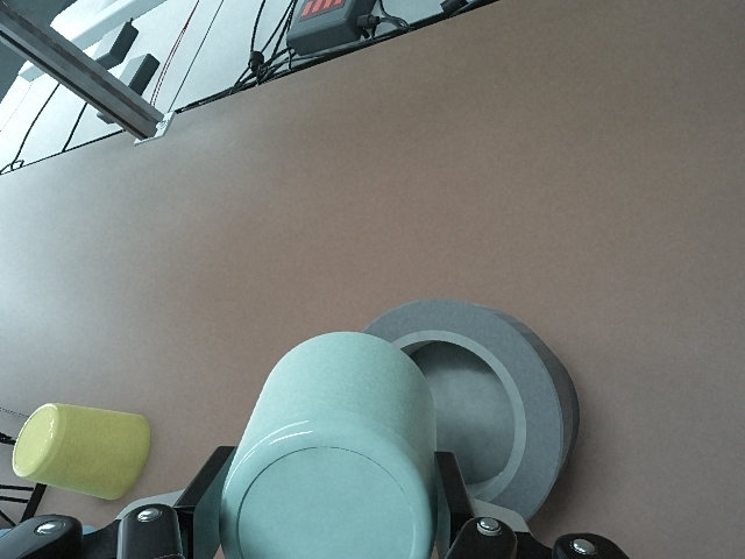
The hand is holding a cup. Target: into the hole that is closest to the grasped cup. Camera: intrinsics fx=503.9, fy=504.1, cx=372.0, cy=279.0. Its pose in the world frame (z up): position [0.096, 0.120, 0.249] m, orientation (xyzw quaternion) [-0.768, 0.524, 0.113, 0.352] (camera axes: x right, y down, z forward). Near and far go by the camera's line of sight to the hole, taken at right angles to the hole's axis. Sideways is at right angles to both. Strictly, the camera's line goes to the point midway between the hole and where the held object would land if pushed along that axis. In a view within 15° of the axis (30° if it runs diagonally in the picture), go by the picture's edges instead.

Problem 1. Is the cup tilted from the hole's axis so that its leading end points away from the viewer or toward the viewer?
Away
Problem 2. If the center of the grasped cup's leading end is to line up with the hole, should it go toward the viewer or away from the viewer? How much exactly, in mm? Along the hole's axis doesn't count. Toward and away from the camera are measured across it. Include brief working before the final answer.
Leading end at (346, 418), hole at (434, 419)
Gap along the axis ≈ 44.0 mm
Pushed straight in, it lands at (390, 404)
Its miss has a component of 35.8 px away from the viewer
Scale that way ≈ 1.89 px/mm
Offset = 35.8 / 1.89 = 18.9 mm
Answer: 18.9 mm toward
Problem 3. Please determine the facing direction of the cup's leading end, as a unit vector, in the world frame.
[0.28, 0.66, -0.69]
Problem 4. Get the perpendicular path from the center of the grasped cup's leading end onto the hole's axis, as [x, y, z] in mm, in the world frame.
[2.8, -22.7, -5.1]
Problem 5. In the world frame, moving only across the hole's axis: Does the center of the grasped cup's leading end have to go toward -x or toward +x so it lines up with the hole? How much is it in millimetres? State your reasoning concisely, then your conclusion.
Move toward the bottom of the picture ≈ 13.8 mm, along [-0.70, -0.61, -0.38]
Move away from the viewer ≈ -18.9 mm, along [-0.66, 0.75, -0.01]
x: 13.8 × -0.7 + -18.9 × -0.66 = 2.8 mm
Answer: 2.8 mm +x
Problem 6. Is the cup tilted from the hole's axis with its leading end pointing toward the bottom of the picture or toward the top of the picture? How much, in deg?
20° up
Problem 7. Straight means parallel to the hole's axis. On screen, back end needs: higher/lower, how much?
Higher, 20°
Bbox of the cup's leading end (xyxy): [258, 331, 435, 503]
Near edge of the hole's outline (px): (507, 392)
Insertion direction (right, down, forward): [0.45, 0.09, 0.89]
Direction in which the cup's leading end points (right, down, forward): [0.02, -0.09, 1.00]
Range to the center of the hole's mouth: 24.9 cm
